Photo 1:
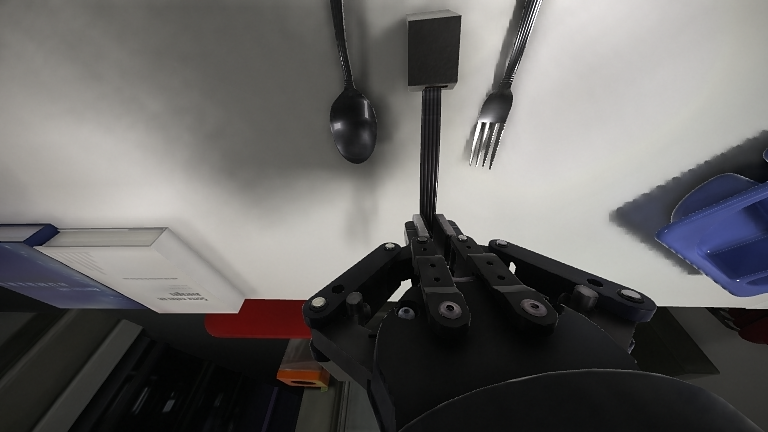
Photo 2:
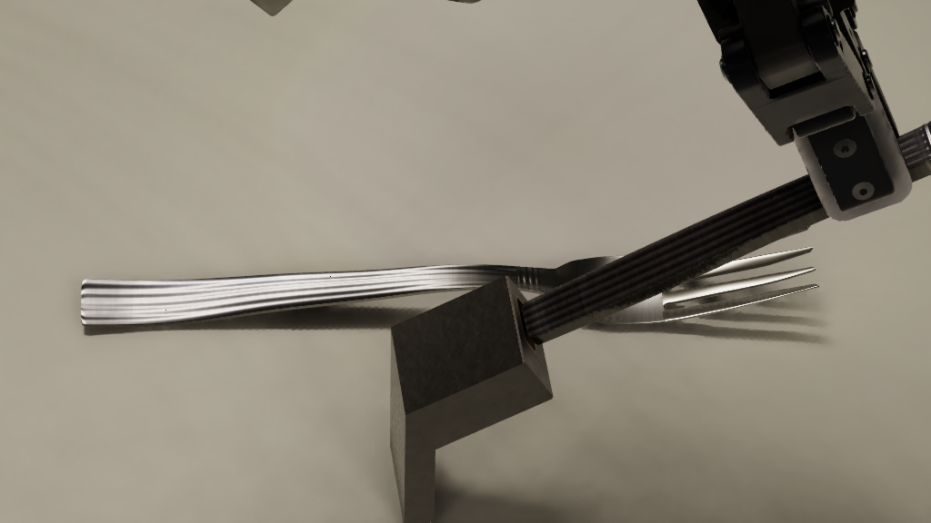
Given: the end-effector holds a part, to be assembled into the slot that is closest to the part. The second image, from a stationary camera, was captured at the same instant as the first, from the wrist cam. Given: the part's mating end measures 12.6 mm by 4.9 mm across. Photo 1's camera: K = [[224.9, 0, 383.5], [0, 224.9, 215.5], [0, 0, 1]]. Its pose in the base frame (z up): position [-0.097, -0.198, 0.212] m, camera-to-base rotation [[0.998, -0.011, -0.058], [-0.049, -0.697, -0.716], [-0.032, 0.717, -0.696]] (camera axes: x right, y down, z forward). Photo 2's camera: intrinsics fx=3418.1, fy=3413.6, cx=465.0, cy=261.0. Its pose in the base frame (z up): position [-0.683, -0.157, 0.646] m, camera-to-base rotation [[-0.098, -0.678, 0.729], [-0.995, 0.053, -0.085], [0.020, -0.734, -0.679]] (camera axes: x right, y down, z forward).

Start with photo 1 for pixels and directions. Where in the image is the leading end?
(431, 88)
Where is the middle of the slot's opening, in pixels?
(436, 87)
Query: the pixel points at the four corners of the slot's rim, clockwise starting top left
(425, 86), (448, 85), (447, 87), (424, 89)
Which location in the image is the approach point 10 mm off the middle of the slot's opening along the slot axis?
(435, 104)
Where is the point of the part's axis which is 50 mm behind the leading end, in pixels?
(429, 169)
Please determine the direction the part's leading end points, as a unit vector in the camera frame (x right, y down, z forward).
[-0.02, -0.96, -0.29]
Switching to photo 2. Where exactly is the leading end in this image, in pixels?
(528, 325)
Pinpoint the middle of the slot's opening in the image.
(526, 324)
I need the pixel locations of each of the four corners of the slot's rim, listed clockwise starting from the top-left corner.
(516, 296), (528, 310), (536, 353), (524, 338)
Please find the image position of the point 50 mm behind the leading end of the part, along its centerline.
(708, 245)
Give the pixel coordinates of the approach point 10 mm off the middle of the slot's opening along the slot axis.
(561, 308)
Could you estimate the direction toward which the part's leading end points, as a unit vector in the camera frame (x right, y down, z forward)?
[-0.88, 0.40, 0.26]
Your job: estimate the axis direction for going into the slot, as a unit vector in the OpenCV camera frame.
[-0.88, 0.40, 0.25]
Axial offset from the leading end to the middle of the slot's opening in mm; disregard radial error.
1 mm
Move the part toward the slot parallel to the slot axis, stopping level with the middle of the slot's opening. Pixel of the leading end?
(523, 327)
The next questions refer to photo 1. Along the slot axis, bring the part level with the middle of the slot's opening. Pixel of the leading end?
(431, 86)
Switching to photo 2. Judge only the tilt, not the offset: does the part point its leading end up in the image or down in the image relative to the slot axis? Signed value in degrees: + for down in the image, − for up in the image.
0
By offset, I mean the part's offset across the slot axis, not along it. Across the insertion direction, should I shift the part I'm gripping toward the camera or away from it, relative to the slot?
I should shift it away from the camera.
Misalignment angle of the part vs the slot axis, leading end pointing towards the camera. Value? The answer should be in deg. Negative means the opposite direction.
0
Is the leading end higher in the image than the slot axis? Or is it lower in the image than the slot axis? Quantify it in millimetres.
0 mm
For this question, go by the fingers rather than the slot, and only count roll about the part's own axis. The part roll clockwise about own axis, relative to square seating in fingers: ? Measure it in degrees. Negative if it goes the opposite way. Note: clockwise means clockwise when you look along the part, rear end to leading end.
-11
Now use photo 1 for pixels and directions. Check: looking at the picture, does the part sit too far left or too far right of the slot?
Too far left
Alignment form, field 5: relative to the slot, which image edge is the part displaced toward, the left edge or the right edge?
Left edge
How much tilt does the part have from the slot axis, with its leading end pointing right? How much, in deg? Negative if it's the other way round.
0
